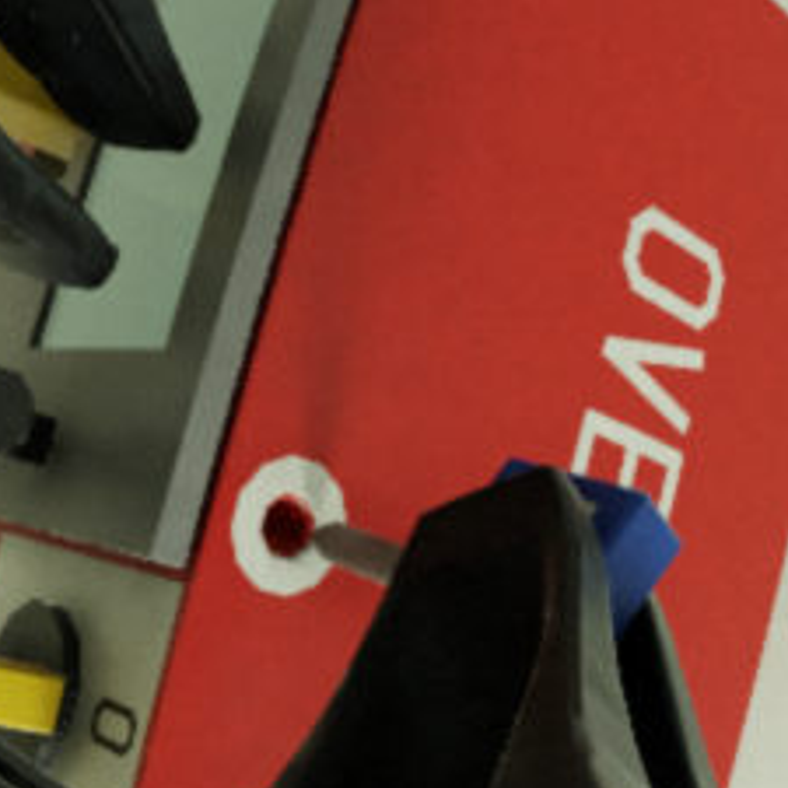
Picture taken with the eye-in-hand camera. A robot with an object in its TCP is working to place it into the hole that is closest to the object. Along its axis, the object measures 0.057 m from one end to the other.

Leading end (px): (316, 534)
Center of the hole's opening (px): (290, 526)
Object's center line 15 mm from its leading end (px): (374, 557)
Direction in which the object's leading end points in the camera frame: [-0.60, -0.22, 0.77]
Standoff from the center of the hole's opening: 0.18 cm
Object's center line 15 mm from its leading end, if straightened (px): (381, 547)
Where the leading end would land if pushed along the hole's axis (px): (308, 533)
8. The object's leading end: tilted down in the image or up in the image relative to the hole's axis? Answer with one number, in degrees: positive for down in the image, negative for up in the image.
-6
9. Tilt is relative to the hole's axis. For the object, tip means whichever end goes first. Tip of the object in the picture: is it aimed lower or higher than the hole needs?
higher
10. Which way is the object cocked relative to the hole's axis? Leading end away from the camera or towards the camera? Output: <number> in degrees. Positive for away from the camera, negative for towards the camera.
+3
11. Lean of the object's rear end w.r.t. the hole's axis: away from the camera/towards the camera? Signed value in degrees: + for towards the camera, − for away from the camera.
+3
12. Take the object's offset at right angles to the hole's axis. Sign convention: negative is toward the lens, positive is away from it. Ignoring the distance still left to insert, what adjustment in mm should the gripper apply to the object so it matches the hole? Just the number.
-3.5
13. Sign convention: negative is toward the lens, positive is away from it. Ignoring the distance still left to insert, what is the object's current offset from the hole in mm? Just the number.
3.5
